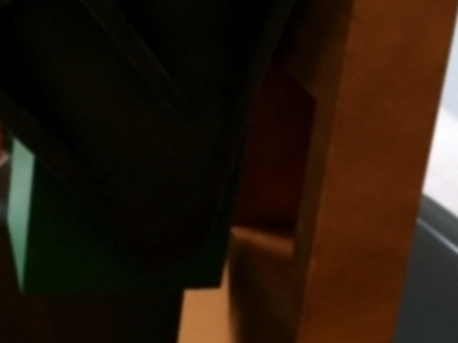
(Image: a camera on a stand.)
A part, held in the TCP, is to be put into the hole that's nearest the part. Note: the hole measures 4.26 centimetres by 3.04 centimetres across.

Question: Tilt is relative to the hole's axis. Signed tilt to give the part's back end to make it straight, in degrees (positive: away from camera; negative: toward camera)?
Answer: -6°

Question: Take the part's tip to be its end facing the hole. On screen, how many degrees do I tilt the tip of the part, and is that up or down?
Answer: 3°, up

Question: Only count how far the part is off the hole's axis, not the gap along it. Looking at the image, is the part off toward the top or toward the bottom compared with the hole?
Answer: It's off toward the bottom of the image.

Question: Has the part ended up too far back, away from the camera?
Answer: Yes
